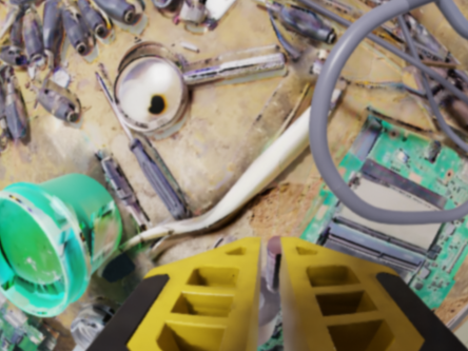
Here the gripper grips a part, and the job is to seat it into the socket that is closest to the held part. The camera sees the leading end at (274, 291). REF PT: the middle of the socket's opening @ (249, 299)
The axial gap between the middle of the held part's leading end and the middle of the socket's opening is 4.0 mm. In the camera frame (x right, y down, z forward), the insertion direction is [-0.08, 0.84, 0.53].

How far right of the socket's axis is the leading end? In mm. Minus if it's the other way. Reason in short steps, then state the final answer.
Leading end at (274, 291), socket at (249, 299)
Gap along the axis ≈ 4.0 mm
Pushed straight in, it lands at (273, 295)
Its miss has a component of 23.3 px right
Scale that way ≈ 2.51 px/mm
Offset = 23.3 / 2.51 = 9.3 mm
Answer: 9.3
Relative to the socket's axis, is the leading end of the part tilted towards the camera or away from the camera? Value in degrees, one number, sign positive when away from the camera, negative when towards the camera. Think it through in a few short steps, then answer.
Leading end at (274, 291)
30 mm back along its center line: (277, 255)
If it were straight, that would be at (283, 250)
The difference has a component of 5.6 px towards the camera
At about 2.55 px/mm, that's 5.6 / 2.55 = 2.2 mm
Its back end leans asin(2.2 / 30) = 4° that way, so its leading end points away from the camera
Answer: 4
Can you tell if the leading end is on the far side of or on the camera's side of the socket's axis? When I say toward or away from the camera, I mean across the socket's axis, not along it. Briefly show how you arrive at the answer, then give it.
Leading end at (274, 291), socket at (249, 299)
Gap along the axis ≈ 4.0 mm
Pushed straight in, it lands at (273, 295)
Its miss has a component of 8.1 px away from the camera
Scale that way ≈ 2.15 px/mm
Offset = 8.1 / 2.15 = 3.8 mm
Answer: far side
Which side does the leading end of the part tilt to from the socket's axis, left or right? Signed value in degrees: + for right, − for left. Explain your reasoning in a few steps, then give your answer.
Leading end at (274, 291)
30 mm back along its center line: (277, 255)
If it were straight, that would be at (283, 250)
The difference has a component of 5.2 px left
At about 3.16 px/mm, that's 5.2 / 3.16 = 1.6 mm
Its back end leans asin(1.6 / 30) = 3° that way, so its leading end points right
Answer: 3
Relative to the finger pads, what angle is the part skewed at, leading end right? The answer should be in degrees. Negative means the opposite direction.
0
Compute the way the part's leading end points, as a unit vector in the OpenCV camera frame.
[-0.02, 0.81, 0.59]
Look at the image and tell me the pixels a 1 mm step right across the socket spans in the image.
2.5
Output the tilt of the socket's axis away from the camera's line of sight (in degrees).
25°
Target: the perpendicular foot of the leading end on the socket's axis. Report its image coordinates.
(249, 295)
